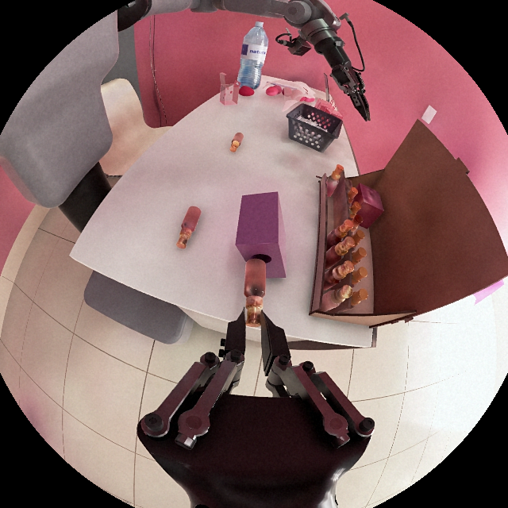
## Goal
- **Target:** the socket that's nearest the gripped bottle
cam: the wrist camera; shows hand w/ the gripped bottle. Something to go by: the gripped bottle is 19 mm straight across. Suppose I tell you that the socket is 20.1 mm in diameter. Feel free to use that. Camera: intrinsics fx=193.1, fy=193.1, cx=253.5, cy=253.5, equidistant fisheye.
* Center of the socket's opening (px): [261, 259]
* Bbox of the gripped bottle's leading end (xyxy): [245, 257, 265, 268]
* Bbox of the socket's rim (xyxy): [250, 254, 271, 263]
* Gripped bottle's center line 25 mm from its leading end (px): [254, 287]
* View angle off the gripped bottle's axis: 58°
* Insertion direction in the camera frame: [0.07, -0.89, 0.46]
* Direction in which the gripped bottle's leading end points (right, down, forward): [0.04, -0.82, 0.57]
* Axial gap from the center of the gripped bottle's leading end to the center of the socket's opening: 3.6 mm
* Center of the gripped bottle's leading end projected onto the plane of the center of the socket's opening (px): [256, 259]
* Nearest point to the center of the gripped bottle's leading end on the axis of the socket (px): [260, 262]

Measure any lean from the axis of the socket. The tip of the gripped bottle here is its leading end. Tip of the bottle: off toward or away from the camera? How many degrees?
Away, 8°

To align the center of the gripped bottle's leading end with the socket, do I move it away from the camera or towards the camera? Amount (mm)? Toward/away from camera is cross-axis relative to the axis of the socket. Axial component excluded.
2.3 mm towards

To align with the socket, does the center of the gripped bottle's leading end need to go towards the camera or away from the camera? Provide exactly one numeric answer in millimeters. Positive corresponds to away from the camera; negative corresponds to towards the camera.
-2.3
